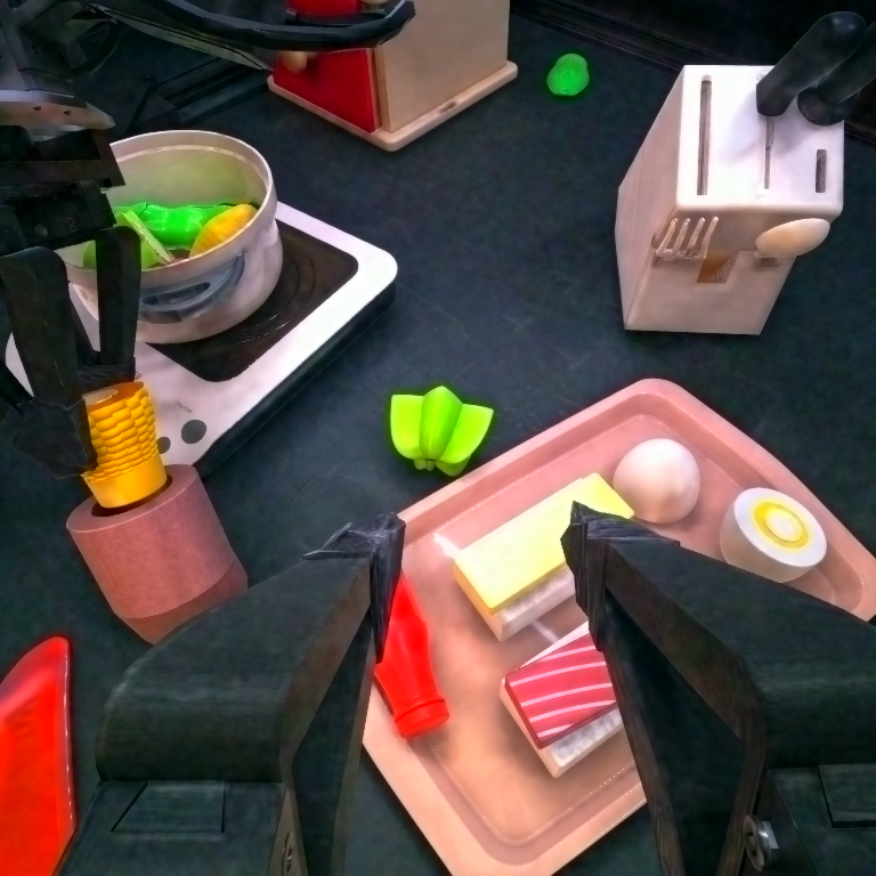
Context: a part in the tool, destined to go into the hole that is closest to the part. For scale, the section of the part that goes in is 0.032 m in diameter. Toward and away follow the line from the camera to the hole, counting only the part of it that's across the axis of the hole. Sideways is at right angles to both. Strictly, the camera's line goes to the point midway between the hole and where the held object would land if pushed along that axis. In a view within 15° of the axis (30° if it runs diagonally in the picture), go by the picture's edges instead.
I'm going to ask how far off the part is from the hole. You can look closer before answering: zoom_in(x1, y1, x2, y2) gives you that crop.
zoom_in(40, 370, 230, 560)
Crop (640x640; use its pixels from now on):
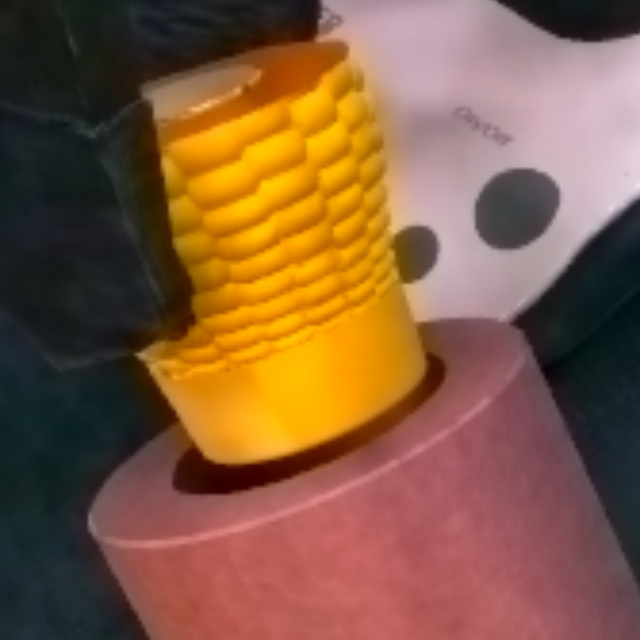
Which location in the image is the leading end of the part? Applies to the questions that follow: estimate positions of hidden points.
(318, 409)
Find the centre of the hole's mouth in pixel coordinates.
(311, 420)
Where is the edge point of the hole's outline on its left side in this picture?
(169, 483)
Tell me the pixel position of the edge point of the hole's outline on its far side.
(293, 384)
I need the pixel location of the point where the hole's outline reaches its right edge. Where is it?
(447, 360)
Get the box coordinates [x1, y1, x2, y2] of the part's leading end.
[203, 355, 430, 468]
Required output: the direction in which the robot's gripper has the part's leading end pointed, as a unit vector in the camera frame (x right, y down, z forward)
[0.24, 0.90, 0.38]
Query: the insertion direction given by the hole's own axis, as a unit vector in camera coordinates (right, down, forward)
[0.26, 0.89, 0.38]
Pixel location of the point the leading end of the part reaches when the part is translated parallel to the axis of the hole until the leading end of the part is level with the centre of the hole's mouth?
(329, 431)
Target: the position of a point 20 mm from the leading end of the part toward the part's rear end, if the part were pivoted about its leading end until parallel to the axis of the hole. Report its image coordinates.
(243, 258)
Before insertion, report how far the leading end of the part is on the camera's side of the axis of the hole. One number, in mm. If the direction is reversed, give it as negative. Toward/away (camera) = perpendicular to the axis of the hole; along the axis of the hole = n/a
6.4
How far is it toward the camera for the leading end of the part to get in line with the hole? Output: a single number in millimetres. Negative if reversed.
-6.4
